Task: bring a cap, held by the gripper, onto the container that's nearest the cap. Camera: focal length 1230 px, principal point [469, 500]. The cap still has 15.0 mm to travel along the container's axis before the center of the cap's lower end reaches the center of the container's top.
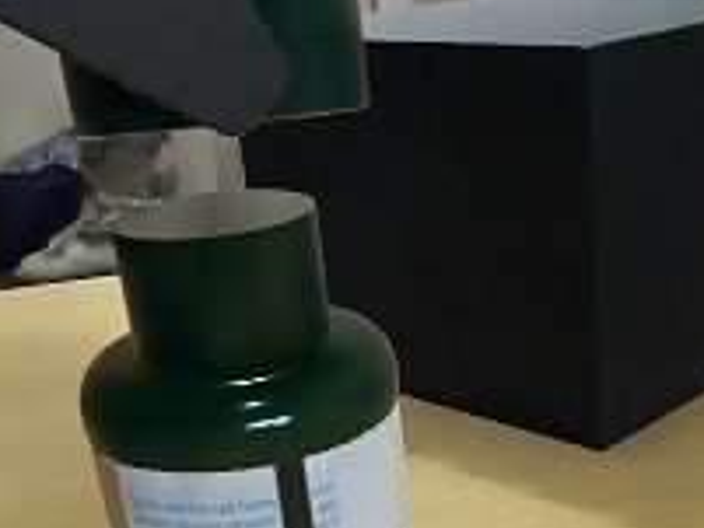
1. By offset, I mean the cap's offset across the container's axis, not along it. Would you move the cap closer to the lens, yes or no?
No
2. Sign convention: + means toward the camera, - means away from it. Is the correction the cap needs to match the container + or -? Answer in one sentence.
The correction is -.
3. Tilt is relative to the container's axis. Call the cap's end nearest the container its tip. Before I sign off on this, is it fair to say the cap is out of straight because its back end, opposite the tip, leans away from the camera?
Yes
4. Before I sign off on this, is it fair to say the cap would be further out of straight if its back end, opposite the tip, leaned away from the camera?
Yes
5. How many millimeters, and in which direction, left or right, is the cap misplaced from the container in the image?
3.7 mm, right
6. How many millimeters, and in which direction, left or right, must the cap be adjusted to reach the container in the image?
3.7 mm, left
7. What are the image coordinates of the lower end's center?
[226, 124]
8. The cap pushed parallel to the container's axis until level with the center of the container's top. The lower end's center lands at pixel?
[242, 232]
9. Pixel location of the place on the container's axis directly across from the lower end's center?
[197, 111]
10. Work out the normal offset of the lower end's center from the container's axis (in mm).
15.8
